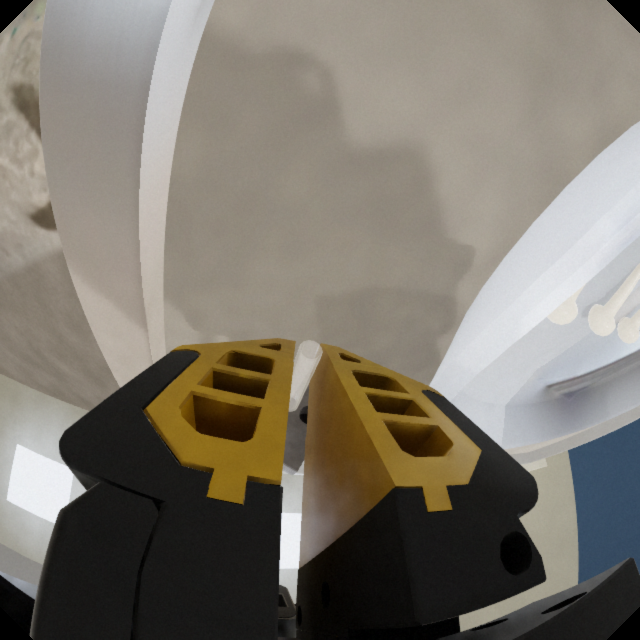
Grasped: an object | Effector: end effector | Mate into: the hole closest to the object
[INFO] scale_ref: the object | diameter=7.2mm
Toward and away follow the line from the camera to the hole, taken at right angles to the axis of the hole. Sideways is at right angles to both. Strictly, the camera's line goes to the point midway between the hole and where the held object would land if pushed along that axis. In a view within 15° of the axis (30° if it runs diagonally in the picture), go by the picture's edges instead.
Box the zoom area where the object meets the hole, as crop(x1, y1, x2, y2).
crop(240, 360, 340, 460)
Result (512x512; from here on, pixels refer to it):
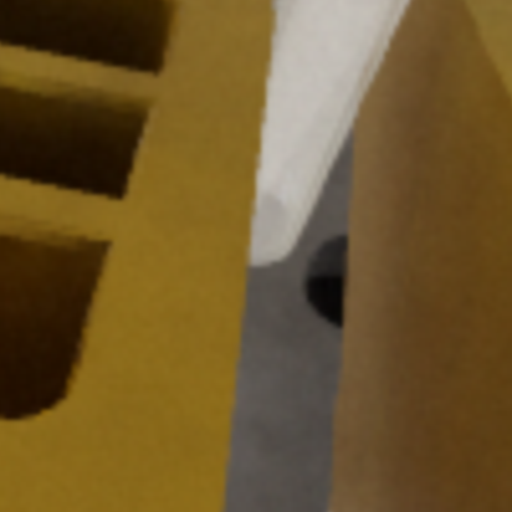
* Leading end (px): (254, 221)
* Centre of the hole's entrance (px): (353, 281)
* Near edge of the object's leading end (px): (235, 260)
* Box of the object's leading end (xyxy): [208, 179, 301, 264]
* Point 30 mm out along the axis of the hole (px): (429, 157)
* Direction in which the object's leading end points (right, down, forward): [-0.23, 0.59, 0.77]
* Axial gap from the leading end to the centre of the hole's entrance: 11.9 mm
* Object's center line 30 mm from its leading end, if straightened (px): (312, 62)
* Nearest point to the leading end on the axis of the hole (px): (379, 239)
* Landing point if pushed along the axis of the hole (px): (239, 265)
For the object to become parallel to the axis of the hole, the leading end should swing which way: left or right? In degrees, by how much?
0°
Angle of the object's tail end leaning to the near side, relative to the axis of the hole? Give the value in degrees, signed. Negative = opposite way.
-3
